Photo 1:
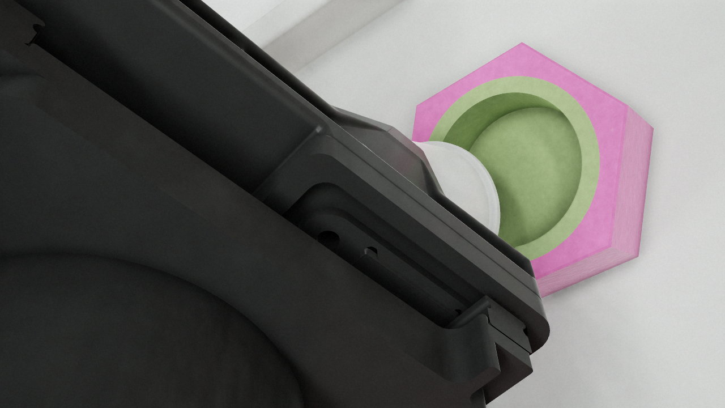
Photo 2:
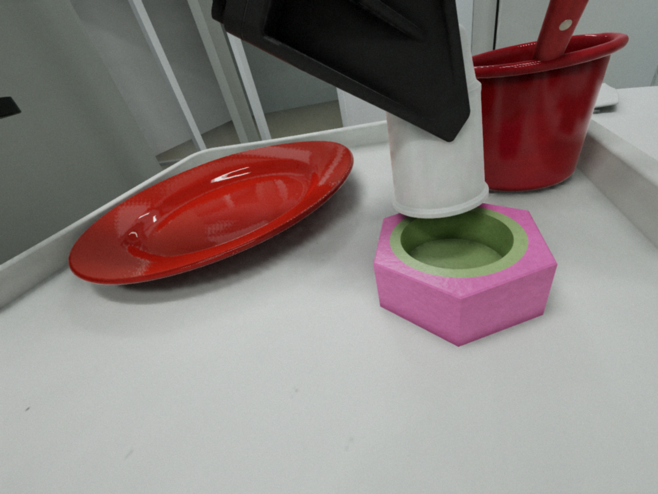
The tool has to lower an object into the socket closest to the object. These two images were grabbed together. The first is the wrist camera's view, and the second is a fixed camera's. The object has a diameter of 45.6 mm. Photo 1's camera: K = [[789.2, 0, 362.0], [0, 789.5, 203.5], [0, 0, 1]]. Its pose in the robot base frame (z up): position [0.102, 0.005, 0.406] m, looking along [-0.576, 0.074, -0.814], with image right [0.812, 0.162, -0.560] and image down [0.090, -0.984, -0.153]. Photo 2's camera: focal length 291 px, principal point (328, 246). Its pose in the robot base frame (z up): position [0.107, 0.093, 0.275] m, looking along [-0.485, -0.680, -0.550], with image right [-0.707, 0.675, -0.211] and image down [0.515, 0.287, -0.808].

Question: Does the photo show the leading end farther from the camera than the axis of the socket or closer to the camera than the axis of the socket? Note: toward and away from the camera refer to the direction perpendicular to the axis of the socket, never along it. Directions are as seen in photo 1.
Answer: Farther
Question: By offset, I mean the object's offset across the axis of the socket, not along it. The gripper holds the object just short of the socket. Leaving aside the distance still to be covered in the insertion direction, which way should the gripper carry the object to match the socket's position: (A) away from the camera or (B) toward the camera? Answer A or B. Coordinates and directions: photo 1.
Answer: B
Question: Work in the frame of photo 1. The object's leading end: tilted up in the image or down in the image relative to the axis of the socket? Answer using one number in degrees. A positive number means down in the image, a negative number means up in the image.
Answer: -3.9
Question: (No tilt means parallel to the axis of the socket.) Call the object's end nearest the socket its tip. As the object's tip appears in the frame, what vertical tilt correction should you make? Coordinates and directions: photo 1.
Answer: Tip tilted down
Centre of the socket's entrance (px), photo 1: (504, 169)
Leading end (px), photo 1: (431, 217)
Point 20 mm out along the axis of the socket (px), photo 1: (474, 155)
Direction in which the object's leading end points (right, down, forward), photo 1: [0.57, 0.08, 0.82]
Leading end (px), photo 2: (437, 196)
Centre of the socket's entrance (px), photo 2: (453, 235)
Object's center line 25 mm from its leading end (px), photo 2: (434, 148)
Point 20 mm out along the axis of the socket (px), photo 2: (454, 196)
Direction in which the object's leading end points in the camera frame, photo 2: [0.26, 0.83, 0.50]
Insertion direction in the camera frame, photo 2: [0.21, 0.81, 0.55]
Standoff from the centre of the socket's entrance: 8 mm
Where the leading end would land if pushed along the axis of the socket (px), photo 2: (438, 210)
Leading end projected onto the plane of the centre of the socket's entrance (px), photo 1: (443, 221)
